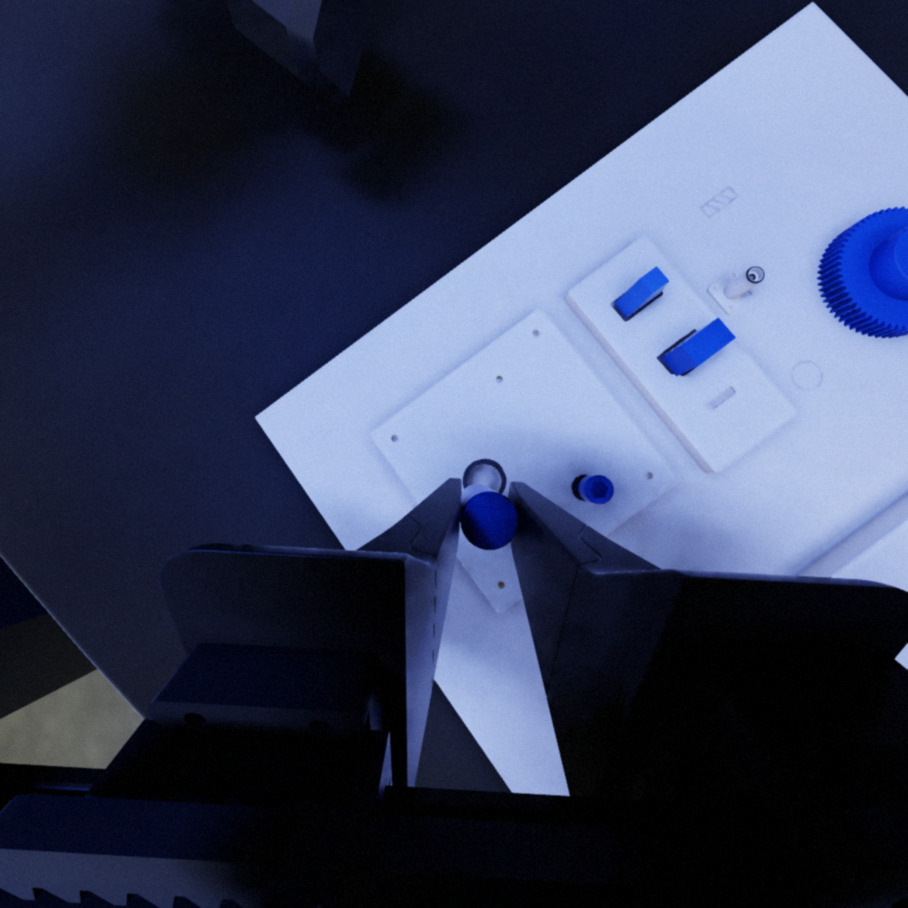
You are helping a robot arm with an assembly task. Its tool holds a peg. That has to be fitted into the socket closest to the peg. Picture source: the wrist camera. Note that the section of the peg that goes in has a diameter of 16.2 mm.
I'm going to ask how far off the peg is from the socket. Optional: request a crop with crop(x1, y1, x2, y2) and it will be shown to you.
crop(410, 430, 540, 560)
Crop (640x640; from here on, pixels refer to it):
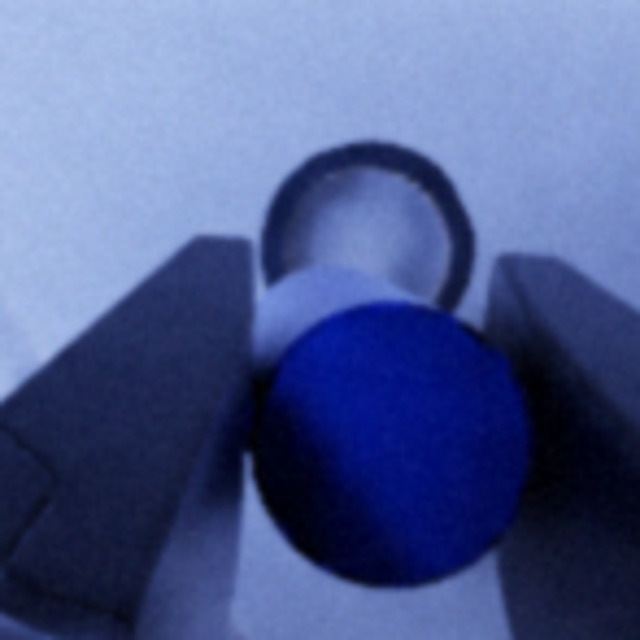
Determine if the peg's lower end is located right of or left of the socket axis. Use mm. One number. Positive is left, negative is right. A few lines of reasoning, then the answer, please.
Leading end at (331, 358), socket at (366, 250)
Gap along the axis ≈ 25.3 mm
Pushed straight in, it lands at (327, 338)
Its miss has a component of 39.3 px left
Scale that way ≈ 9.85 px/mm
Offset = 39.3 / 9.85 = 4.0 mm
Answer: 4.0
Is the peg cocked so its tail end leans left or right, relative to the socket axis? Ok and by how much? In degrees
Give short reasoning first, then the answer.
Leading end at (331, 358)
30 mm back along its center line: (361, 400)
If it were straight, that would be at (338, 393)
The difference has a component of 22.8 px right
At about 14.72 px/mm, that's 22.8 / 14.72 = 1.5 mm
Its tail end leans asin(1.5 / 30) = 3° that way, so its leading end points left
Answer: Right, 3°
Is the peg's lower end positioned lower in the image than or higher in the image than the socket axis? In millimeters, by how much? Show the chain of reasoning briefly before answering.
Leading end at (331, 358), socket at (366, 250)
Gap along the axis ≈ 25.3 mm
Pushed straight in, it lands at (327, 338)
Its miss has a component of 87.8 px down in the image
Scale that way ≈ 9.87 px/mm
Offset = 87.8 / 9.87 = 8.9 mm
Answer: Lower, 8.9 mm
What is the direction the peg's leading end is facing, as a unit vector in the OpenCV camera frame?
[0.00, 0.05, 1.00]
